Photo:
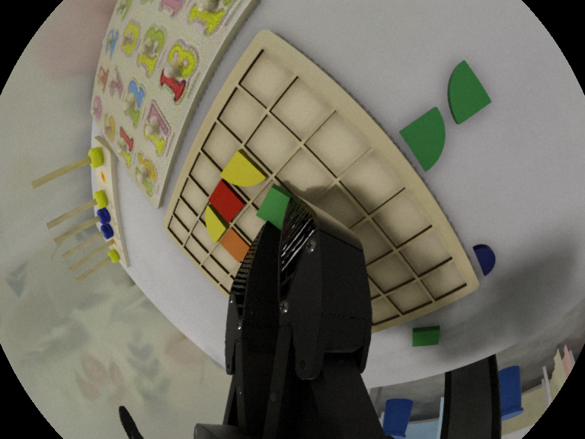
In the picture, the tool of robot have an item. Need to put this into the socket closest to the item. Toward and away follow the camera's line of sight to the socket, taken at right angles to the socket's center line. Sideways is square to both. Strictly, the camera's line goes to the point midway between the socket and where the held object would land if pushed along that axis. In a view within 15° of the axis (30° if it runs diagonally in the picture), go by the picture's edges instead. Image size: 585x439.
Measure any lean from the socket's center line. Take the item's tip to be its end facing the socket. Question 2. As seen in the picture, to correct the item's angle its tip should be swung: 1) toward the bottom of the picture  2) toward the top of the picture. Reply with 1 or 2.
1
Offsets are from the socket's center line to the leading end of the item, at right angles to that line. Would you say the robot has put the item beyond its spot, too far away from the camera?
No
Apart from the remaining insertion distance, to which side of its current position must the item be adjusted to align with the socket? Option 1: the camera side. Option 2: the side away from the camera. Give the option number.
2
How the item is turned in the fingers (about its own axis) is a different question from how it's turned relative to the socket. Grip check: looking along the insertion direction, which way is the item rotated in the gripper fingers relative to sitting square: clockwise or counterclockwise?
Counterclockwise
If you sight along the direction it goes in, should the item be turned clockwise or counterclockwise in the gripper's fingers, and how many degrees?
Clockwise, 10 degrees
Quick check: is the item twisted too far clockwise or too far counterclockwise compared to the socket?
counterclockwise
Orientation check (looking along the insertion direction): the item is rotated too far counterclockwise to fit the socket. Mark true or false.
True
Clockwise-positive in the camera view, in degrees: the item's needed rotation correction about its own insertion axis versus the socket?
11°
